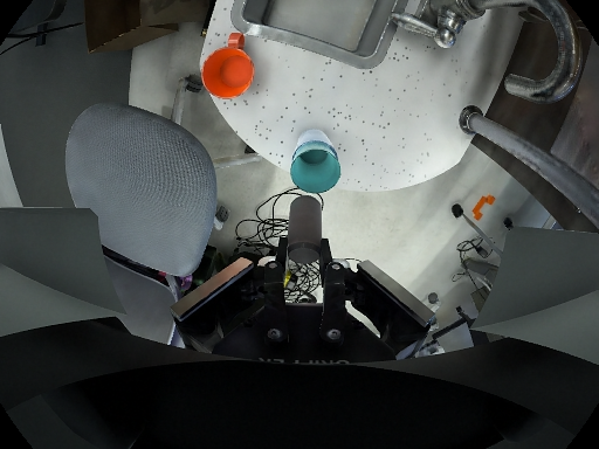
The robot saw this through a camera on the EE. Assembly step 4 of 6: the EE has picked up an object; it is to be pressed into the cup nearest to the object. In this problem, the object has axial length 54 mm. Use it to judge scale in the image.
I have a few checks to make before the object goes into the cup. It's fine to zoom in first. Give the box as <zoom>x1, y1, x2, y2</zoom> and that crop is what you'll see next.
<zoom>220, 110, 380, 270</zoom>
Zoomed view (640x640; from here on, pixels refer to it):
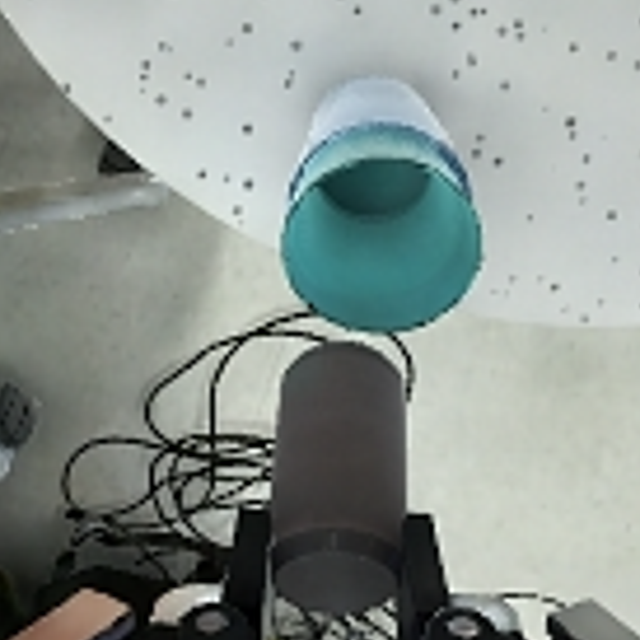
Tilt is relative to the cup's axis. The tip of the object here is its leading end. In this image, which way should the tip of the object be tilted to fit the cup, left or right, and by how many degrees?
Left, 2.6 degrees
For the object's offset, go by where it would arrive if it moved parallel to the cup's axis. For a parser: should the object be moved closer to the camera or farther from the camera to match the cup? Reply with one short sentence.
It should be moved closer to the camera.
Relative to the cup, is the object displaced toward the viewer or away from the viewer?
Away from the viewer
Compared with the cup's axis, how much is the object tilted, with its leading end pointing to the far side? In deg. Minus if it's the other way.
-12.9
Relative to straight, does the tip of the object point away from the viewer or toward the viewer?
toward
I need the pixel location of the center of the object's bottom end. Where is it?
[343, 378]
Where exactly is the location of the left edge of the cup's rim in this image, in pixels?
[286, 255]
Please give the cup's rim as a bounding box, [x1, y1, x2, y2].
[286, 161, 476, 330]
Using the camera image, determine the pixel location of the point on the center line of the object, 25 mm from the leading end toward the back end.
[339, 465]
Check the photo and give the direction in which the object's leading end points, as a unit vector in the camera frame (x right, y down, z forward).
[0.05, -0.78, 0.63]
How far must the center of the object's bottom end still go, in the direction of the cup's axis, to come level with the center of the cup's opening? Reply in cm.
Unclear at this size: probably 2.40 to 4.70 cm. A closer look would settle it.
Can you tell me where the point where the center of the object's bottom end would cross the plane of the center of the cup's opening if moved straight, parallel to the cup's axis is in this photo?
[342, 318]
